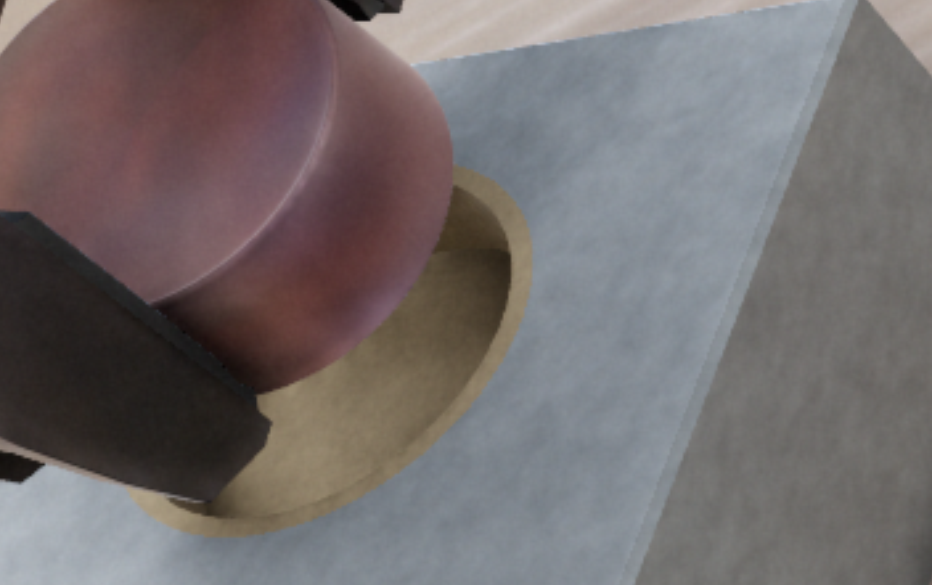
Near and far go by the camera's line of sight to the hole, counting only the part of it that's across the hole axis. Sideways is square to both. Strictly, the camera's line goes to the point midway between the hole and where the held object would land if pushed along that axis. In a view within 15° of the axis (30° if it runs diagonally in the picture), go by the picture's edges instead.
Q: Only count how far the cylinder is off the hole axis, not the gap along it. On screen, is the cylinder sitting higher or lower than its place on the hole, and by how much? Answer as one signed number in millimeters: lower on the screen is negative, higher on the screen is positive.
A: +5 mm
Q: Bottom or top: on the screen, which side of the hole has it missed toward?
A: top
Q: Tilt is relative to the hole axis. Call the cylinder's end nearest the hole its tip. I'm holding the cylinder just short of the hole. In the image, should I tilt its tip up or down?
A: Down
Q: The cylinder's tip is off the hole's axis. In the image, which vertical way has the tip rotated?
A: Up
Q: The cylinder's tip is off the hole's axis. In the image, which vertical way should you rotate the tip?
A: Down
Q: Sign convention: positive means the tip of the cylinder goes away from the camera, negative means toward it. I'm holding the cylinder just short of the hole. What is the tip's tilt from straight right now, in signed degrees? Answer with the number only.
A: 12
